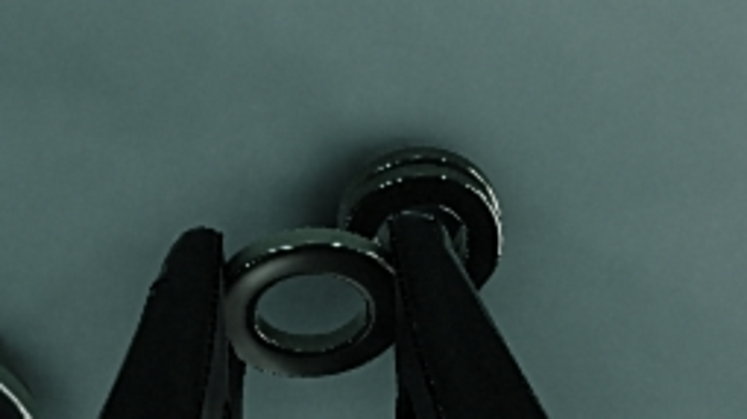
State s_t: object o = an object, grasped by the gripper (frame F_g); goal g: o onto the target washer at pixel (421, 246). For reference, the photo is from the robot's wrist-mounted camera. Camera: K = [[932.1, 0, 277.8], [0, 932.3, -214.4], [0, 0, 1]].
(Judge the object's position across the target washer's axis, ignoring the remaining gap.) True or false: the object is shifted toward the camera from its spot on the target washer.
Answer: True
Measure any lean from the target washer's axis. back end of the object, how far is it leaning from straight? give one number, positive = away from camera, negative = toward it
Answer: +11°
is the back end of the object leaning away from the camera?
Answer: yes
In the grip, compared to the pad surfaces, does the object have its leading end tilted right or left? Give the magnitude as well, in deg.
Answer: Unclear from this view: probably between 13 deg left and 21 deg right. A closer look or another angle would help.
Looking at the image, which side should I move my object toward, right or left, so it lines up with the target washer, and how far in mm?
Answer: Right, 12.7 mm
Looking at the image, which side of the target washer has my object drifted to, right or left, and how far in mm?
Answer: Left, 12.7 mm
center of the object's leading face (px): (309, 297)
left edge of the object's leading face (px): (211, 309)
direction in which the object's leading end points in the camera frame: [-0.03, -0.41, 0.91]
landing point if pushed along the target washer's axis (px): (303, 189)
